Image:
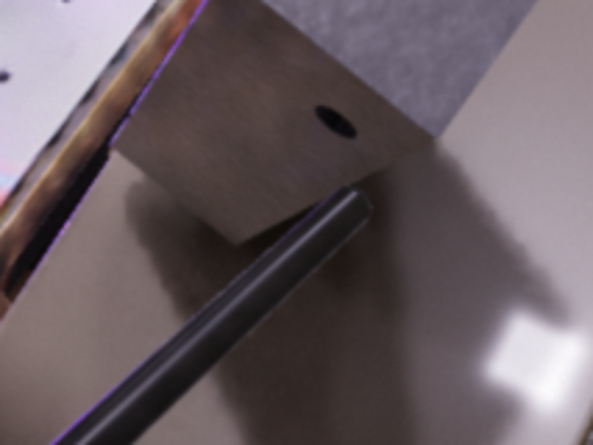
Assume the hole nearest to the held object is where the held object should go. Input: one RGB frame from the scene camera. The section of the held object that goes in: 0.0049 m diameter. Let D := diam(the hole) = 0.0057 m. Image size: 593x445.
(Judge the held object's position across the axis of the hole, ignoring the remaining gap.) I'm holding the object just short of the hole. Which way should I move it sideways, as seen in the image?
Left.
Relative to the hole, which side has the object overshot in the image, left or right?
Right
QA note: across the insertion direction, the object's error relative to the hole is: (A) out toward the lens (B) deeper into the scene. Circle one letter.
A
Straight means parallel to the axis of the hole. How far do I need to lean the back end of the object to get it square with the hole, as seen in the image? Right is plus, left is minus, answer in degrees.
10°
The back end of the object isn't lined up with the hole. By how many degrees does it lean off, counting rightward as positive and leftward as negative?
-10°
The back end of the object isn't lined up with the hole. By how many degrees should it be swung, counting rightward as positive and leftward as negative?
+10°
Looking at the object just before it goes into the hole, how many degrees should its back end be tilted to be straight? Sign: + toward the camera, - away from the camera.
-12°
